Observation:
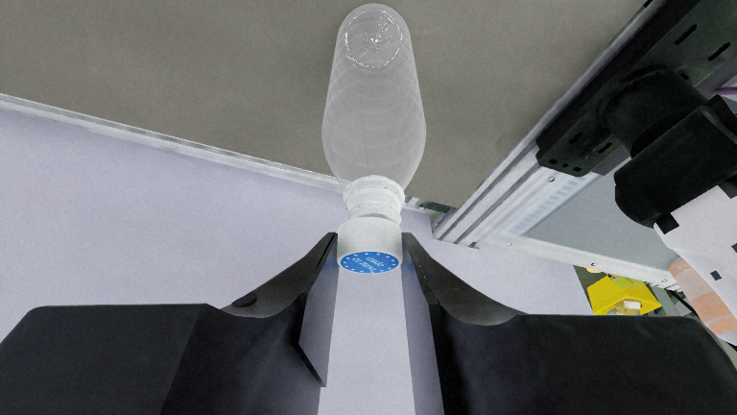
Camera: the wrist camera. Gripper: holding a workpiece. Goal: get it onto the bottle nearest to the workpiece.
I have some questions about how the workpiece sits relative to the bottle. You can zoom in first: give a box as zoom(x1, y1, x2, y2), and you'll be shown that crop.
zoom(320, 160, 450, 290)
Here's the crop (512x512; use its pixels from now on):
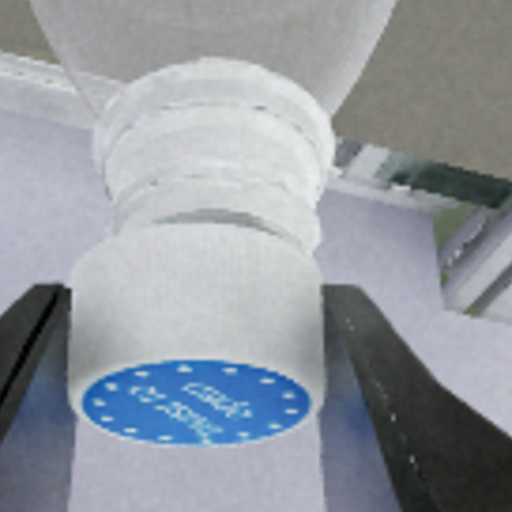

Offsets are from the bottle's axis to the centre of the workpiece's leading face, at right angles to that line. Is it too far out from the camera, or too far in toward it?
Too far in toward the camera, 2.7 mm.

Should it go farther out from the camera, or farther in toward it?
Farther out from the camera, 2.7 mm.

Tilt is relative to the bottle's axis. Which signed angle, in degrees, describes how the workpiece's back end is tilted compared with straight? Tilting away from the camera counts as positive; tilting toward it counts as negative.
+8°

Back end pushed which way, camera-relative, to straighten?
Toward the camera.

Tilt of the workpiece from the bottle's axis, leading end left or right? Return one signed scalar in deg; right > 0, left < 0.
-1

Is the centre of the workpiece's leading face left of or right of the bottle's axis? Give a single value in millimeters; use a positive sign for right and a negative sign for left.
-2.0

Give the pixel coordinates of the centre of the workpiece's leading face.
(196,284)

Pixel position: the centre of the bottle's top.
(213,273)

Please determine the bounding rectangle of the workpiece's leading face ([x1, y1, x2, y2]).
[70, 221, 322, 337]

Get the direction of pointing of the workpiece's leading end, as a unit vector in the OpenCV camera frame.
[0.01, -0.85, 0.52]

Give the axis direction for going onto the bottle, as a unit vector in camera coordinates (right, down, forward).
[0.01, -0.77, 0.63]

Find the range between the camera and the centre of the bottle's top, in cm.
15.6 cm

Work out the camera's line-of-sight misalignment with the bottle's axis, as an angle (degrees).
55

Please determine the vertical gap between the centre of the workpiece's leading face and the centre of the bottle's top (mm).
3.6

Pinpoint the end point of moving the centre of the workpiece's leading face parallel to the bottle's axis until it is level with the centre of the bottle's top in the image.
(196,260)

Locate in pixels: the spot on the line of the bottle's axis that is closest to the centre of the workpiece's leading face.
(213,297)
